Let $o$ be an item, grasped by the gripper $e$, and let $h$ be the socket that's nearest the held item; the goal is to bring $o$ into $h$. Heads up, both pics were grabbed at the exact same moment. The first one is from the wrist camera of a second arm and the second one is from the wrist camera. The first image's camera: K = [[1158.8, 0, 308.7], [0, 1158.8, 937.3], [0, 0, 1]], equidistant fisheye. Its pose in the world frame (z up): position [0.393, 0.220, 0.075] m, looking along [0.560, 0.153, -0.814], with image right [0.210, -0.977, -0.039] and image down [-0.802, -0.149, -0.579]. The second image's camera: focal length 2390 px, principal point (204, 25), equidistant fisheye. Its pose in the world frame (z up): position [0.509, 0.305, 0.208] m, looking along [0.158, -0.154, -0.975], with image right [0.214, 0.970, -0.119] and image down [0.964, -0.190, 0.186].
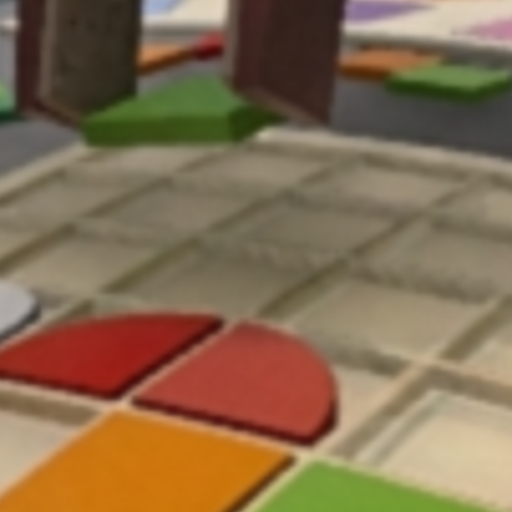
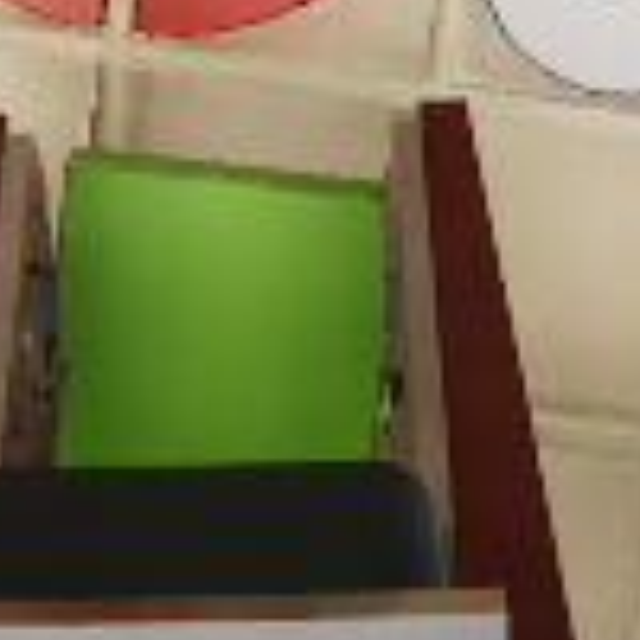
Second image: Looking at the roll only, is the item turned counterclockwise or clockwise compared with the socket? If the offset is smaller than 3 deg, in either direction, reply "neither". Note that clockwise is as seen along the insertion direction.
neither
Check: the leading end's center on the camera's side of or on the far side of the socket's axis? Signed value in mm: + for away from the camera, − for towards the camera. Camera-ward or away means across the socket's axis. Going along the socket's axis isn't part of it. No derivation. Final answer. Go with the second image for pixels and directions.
0.1
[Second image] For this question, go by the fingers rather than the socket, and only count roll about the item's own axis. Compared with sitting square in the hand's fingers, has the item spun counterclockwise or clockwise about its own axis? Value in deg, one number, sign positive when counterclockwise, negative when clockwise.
-9
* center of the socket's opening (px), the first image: (221, 271)
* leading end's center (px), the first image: (209, 122)
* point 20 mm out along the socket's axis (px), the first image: (211, 153)
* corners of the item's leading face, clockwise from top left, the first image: (83, 148), (189, 103), (332, 101), (232, 144)
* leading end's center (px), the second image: (219, 325)
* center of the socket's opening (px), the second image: (252, 237)
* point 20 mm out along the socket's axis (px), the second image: (227, 304)
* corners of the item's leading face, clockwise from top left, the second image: (70, 144), (407, 184), (363, 497), (39, 459)
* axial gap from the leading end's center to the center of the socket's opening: 25.1 mm
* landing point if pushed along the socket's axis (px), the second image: (251, 238)
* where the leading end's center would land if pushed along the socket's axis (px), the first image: (222, 271)
